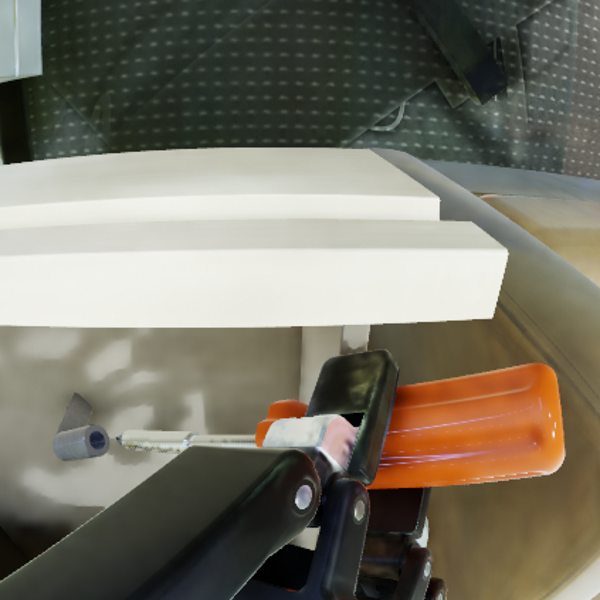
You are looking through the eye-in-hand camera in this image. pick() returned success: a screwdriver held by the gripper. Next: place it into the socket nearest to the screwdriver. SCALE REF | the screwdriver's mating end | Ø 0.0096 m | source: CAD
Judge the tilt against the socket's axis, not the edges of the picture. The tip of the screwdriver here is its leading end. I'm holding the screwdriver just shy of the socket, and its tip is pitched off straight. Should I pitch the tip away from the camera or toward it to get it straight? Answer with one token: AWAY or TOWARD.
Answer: TOWARD
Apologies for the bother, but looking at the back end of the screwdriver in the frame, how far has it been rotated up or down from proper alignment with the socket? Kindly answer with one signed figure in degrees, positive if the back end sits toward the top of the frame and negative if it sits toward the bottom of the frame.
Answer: -8°
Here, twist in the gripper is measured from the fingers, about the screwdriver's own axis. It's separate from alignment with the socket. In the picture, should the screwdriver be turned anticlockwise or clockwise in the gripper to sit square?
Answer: anticlockwise
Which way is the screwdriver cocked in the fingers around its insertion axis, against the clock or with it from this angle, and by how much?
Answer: With the clock, 25°
